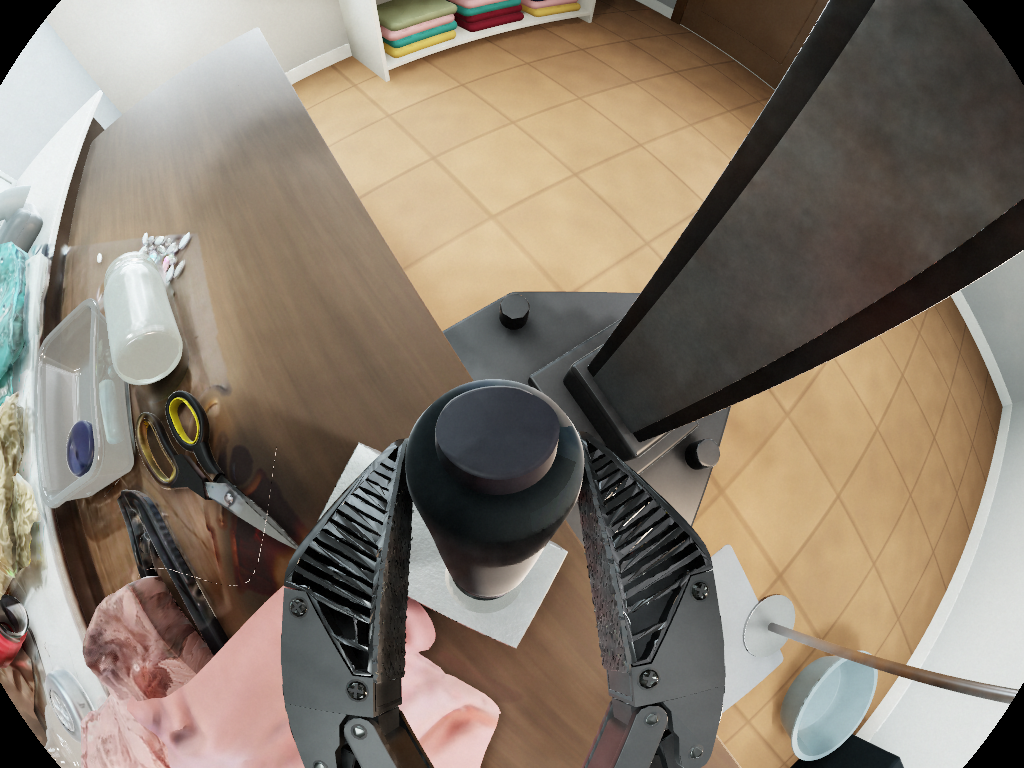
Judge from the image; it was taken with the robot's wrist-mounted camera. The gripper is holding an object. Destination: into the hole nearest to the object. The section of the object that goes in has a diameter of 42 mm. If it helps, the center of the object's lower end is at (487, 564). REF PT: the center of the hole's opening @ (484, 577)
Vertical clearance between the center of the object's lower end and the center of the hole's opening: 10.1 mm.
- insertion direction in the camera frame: [-0.05, 0.27, 0.96]
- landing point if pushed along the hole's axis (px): (487, 561)
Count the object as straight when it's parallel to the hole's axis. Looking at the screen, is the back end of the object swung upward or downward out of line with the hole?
upward
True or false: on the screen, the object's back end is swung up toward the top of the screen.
True
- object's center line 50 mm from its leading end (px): (489, 535)
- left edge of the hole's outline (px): (444, 576)
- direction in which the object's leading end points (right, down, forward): [-0.07, 0.64, 0.77]
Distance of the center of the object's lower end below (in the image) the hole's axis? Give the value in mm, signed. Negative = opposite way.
-8.9
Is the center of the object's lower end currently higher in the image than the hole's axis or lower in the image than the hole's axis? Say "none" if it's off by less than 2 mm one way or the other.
higher
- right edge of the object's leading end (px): (523, 564)
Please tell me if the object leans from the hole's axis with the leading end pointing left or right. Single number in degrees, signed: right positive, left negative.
-1
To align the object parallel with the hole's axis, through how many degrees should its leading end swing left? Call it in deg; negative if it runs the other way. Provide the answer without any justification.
-1
